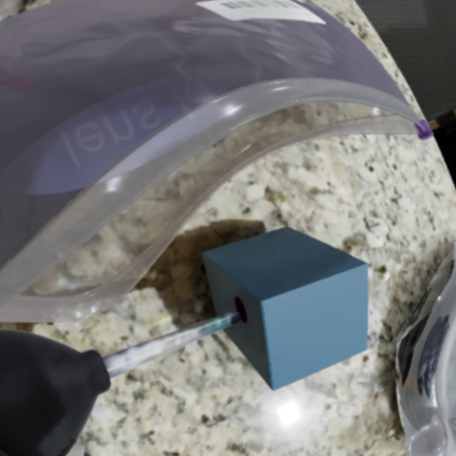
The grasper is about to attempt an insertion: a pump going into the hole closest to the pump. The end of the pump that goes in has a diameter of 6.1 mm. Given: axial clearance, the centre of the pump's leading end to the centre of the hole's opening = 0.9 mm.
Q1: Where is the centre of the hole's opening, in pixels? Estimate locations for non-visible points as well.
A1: [240, 309]
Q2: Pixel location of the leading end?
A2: [238, 315]
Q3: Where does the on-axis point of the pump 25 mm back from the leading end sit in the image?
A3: [182, 338]
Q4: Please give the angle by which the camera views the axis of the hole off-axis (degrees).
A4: 73
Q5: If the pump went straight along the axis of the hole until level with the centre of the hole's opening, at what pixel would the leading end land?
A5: [241, 314]
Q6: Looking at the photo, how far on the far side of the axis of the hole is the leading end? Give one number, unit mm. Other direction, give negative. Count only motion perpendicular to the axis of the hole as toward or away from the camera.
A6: 2
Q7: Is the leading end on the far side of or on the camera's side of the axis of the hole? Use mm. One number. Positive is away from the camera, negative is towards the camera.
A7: 2
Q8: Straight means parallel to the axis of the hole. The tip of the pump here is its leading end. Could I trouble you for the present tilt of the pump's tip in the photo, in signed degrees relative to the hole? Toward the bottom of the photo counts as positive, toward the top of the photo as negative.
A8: -2°
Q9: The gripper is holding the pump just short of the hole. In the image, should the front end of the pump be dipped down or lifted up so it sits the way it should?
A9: down
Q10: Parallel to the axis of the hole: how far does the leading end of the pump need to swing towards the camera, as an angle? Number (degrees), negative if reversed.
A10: 15
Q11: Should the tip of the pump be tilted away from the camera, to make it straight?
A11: No
